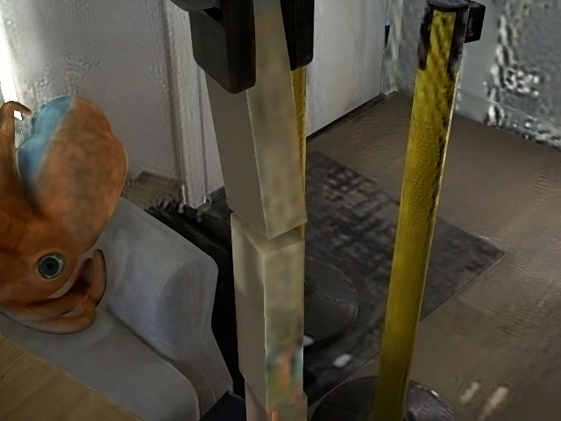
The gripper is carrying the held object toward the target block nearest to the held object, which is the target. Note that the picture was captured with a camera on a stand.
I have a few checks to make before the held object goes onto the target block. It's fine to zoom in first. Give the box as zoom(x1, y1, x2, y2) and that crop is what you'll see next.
zoom(170, 70, 400, 300)
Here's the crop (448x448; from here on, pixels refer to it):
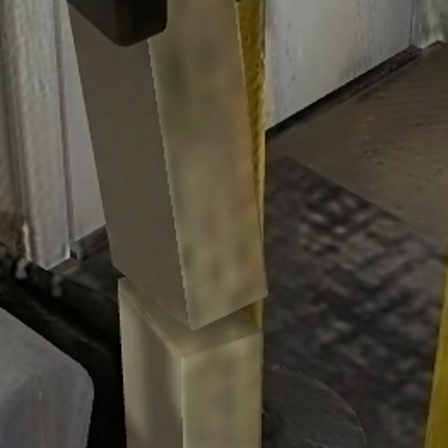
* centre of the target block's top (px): (188, 303)
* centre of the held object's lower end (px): (189, 281)
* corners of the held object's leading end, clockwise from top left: (111, 266), (186, 233), (270, 296), (192, 333)
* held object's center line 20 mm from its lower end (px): (175, 176)
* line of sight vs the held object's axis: 56°
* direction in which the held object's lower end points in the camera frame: [0.10, 0.82, 0.56]
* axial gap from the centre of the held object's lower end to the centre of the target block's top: 4.6 mm
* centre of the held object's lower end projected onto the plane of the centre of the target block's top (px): (189, 303)
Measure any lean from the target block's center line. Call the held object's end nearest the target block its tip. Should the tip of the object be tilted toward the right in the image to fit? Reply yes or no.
no
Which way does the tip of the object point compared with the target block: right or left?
Right
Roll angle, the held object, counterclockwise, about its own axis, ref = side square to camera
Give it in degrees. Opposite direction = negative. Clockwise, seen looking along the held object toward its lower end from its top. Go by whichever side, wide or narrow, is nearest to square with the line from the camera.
+29
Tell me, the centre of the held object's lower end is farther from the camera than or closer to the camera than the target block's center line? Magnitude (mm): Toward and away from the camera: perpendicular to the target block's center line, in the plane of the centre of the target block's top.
0.1 mm farther
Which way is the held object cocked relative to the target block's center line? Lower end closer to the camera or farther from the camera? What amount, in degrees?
2° closer
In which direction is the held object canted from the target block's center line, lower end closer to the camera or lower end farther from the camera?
closer
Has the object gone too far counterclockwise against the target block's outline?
Yes
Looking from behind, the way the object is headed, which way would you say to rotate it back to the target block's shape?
Clockwise.
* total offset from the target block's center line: 0.2 mm
